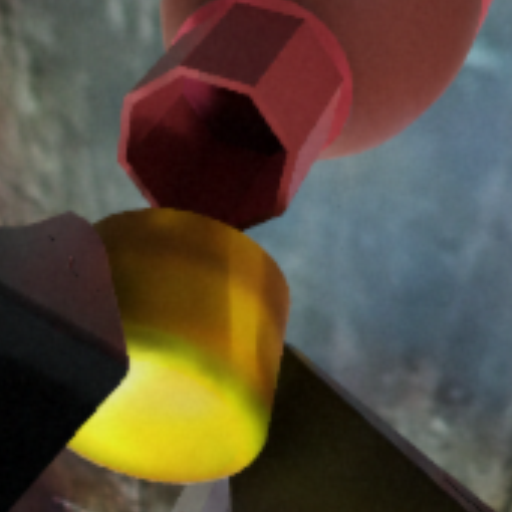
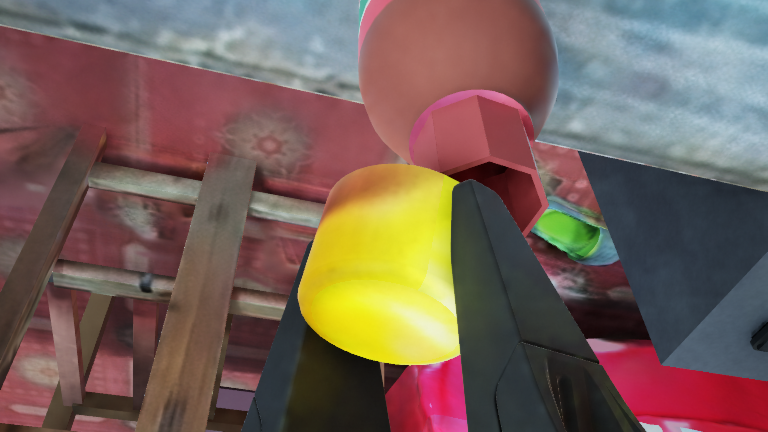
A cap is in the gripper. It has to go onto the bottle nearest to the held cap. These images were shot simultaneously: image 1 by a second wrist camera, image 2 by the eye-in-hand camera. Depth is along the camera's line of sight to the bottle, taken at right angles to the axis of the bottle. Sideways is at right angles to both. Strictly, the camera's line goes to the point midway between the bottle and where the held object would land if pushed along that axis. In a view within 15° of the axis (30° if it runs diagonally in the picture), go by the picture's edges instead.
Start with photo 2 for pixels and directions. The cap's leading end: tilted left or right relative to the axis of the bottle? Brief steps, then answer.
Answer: Leading end at (408, 215)
20 mm back along its center line: (391, 295)
If it were straight, that would be at (414, 287)
The difference has a component of 24.1 px left
At about 5.32 px/mm, that's 24.1 / 5.32 = 4.5 mm
Its rear end leans asin(4.5 / 20) = 13° that way, so its leading end points right
=> right
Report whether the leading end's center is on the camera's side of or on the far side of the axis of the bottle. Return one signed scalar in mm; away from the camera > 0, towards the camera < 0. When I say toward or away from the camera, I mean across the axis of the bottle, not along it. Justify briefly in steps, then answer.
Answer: Photo 2: leading end at (408, 215), bottle at (484, 207)
Photo 1: leading end at (178, 280), bottle at (202, 156)
Let g be the gap along the axis, d the offset away from photo 2's camera, and s the offset to the right in photo 2
s ≈ -16.1 mm
In photo 2 it looks -1.5 mm out along the axis: 0.68 g + 0.73 d + 0.06 s = -1.5
In photo 1 it looks 17.1 mm out along the axis: 0.6 g - 0.64 d - 0.47 s = 17.1
Solving: g = 7.6 mm, d = -7.8 mm
=> -7.8
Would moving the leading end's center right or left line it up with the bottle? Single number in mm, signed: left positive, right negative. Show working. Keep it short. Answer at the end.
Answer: Leading end at (408, 215), bottle at (484, 207)
Gap along the axis ≈ 7.5 mm
Pushed straight on, it lands at (406, 191)
Its miss has a component of 74.2 px left
Scale that way ≈ 4.59 px/mm
Offset = 74.2 / 4.59 = 16.2 mm
=> -16.2
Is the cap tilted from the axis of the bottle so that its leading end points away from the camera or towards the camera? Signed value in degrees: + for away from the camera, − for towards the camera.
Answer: -6
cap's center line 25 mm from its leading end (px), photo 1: (141, 413)
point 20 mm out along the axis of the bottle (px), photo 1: (147, 229)
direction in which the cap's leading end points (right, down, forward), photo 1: [0.29, -0.73, 0.61]
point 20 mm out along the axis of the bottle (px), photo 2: (497, 274)
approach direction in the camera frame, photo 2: [-0.02, -0.68, 0.73]
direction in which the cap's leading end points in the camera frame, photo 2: [0.18, -0.76, 0.63]
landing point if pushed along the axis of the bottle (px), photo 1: (196, 253)
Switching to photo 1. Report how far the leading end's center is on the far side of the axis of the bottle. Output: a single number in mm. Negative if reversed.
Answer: 16.2
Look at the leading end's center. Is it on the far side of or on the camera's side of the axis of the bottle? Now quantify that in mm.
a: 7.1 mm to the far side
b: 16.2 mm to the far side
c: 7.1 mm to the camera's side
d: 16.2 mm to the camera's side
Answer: b
